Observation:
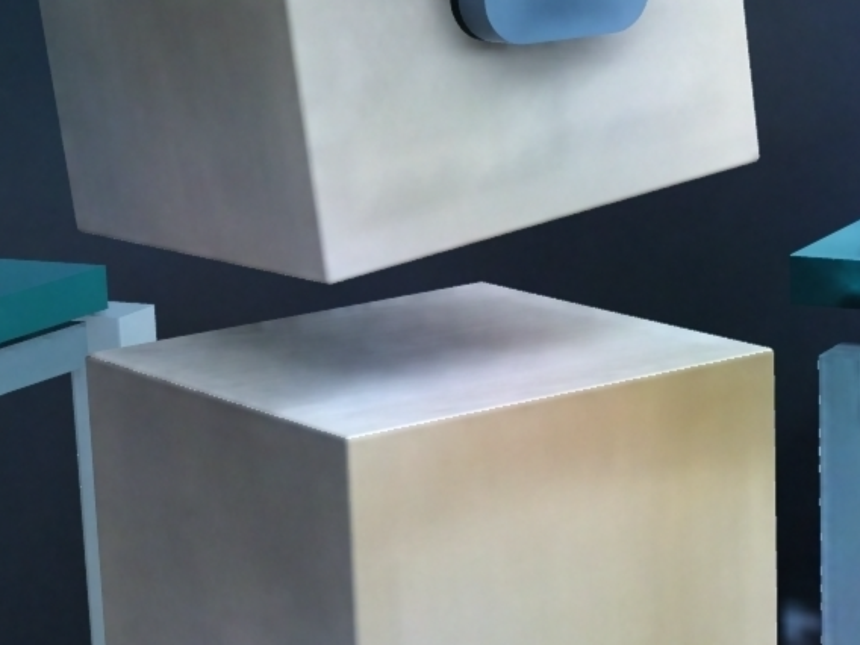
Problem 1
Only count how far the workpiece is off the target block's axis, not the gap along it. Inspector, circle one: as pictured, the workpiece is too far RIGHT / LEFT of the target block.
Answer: Left
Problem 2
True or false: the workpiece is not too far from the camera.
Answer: False
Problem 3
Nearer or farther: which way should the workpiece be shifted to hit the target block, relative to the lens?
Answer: Nearer
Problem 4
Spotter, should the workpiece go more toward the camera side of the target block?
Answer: Yes
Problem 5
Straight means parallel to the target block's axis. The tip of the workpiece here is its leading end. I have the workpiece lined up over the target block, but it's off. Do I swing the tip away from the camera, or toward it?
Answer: Toward the camera.
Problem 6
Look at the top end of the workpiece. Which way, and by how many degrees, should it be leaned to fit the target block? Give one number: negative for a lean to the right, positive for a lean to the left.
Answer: -6°
